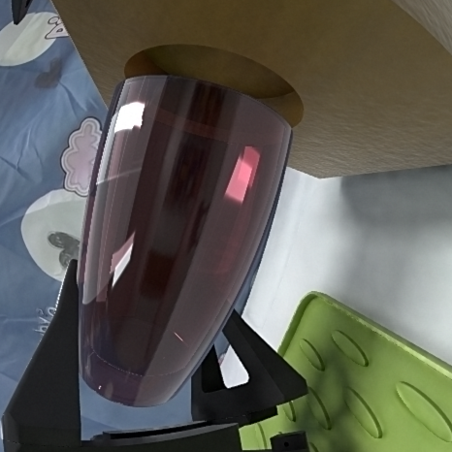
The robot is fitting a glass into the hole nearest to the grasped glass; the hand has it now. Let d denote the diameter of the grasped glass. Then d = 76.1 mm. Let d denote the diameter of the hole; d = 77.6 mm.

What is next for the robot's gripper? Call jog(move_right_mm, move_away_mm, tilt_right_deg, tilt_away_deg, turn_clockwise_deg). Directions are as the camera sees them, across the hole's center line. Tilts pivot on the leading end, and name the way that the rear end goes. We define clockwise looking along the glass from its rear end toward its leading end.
jog(1.9, -0.8, 0, -3, 0)

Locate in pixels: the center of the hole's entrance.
[212, 98]

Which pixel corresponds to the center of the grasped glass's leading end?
[202, 117]

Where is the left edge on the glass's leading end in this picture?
[117, 97]

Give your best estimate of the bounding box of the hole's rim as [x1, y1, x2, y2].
[124, 44, 304, 133]

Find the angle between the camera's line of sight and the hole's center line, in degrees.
66°

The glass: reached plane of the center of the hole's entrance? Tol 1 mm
no

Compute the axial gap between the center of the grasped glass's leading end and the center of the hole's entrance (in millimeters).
9.2 mm

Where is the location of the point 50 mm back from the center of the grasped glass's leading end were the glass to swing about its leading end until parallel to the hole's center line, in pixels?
[170, 232]

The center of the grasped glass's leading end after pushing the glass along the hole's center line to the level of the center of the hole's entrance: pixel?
[207, 98]
